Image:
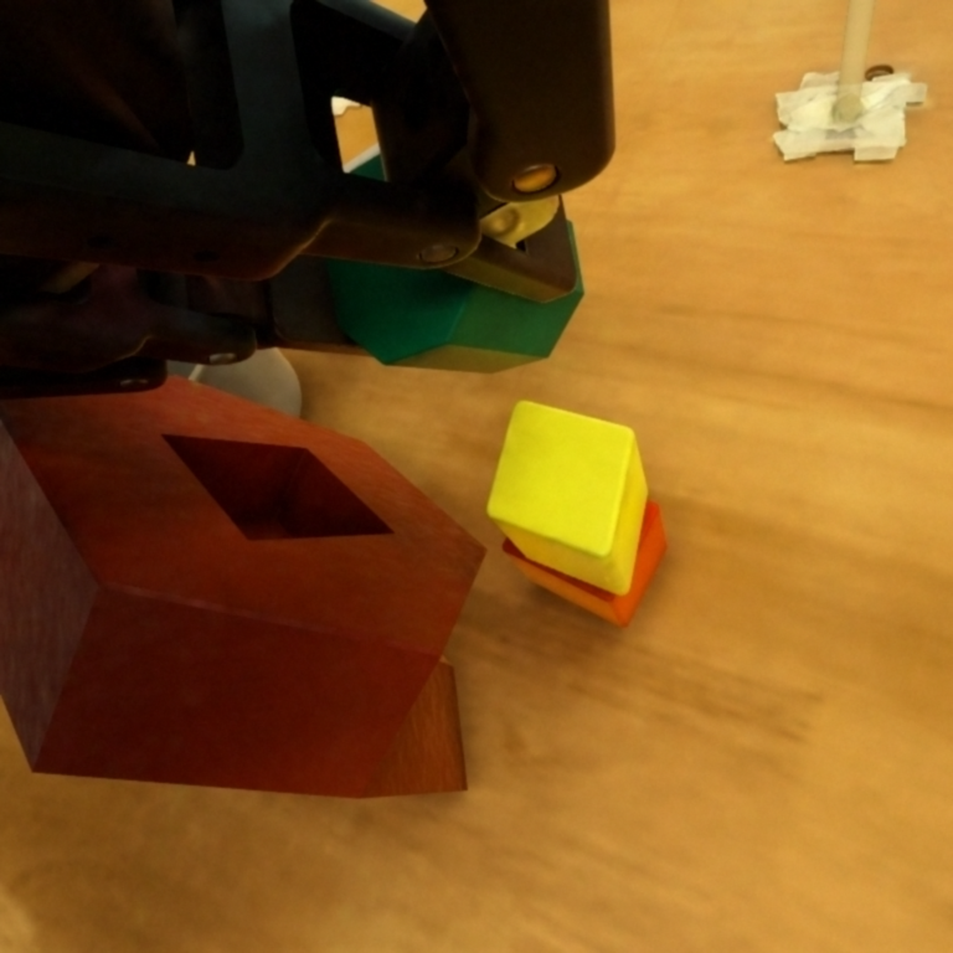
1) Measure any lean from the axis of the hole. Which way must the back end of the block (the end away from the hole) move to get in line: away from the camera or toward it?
Away from the camera
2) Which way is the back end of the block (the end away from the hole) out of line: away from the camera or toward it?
Toward it
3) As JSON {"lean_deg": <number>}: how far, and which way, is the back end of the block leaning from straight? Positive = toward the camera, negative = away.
{"lean_deg": 7}
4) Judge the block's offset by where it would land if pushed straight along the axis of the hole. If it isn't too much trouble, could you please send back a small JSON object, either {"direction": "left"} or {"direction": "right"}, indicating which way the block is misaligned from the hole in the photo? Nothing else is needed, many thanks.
{"direction": "right"}
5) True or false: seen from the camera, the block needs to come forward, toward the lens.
True
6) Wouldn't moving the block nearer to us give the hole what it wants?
Yes
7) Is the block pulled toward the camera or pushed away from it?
pushed
